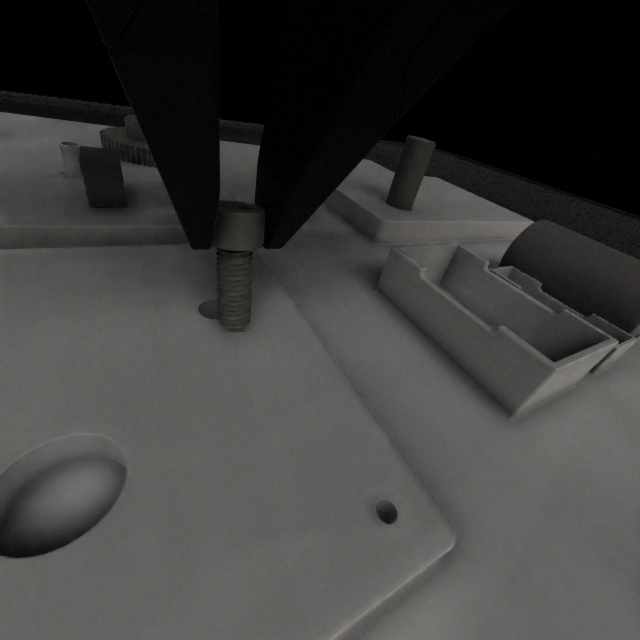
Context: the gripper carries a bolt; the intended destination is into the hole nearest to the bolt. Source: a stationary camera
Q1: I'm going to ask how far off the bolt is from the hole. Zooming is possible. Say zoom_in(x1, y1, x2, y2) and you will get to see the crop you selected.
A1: zoom_in(140, 170, 360, 390)
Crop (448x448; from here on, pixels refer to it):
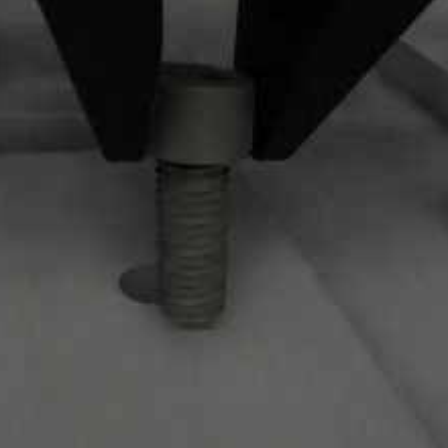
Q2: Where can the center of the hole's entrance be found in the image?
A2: (154, 282)
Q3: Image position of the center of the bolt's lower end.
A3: (191, 306)
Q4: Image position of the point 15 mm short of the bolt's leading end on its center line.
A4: (192, 193)
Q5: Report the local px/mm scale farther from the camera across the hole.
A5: 4.5
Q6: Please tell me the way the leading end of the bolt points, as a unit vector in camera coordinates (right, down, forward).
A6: [-0.14, 0.87, 0.47]
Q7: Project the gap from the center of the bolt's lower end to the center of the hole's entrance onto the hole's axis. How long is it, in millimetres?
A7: 2.3 mm
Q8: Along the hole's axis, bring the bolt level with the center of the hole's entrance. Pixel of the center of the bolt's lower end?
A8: (191, 320)
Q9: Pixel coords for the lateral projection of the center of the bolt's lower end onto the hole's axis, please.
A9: (154, 268)
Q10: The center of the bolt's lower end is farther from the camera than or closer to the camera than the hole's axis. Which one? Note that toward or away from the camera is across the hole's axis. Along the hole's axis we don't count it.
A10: closer
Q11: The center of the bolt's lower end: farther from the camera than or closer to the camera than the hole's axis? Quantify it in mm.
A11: 7.7 mm closer
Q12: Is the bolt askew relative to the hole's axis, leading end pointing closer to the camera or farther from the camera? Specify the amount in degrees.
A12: 9 degrees closer
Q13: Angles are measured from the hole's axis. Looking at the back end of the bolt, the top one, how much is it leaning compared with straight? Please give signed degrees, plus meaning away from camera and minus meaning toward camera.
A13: +9°
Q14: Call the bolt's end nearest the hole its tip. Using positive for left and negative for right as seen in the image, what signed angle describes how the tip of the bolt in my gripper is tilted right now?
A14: -2°
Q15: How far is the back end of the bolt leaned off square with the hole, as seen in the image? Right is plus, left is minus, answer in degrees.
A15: -2°
